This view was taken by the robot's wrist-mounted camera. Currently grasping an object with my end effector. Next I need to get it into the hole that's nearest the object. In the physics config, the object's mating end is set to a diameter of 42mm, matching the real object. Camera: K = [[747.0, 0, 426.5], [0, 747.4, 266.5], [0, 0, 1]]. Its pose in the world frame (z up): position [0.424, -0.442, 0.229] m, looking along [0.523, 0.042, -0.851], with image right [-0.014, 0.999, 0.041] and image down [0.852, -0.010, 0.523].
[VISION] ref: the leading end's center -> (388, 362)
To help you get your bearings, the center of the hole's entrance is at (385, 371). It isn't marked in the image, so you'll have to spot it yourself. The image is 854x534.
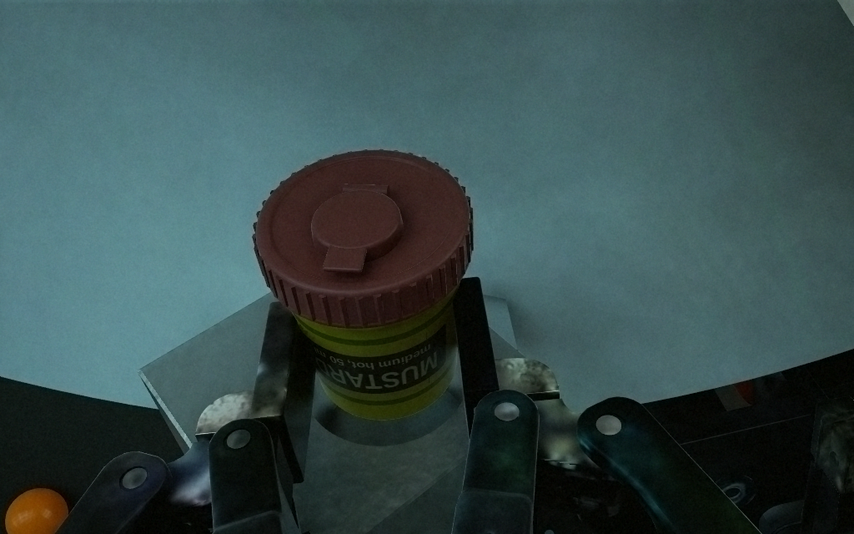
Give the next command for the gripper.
It's lined up and straight, so slide it straight in.

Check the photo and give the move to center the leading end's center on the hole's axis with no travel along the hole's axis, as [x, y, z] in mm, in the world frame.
[0.3, -0.9, 0.9]

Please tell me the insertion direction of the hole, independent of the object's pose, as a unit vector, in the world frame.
[0.97, 0.08, -0.25]

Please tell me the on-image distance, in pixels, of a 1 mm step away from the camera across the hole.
3.0

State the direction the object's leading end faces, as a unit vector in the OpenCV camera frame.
[0.07, 0.69, 0.72]

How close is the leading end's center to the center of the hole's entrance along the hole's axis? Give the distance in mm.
2.7 mm

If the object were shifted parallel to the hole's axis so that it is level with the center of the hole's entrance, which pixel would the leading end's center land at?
(388, 368)

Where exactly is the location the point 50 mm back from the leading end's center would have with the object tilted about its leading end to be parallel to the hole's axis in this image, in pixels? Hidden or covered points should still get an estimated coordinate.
(367, 228)
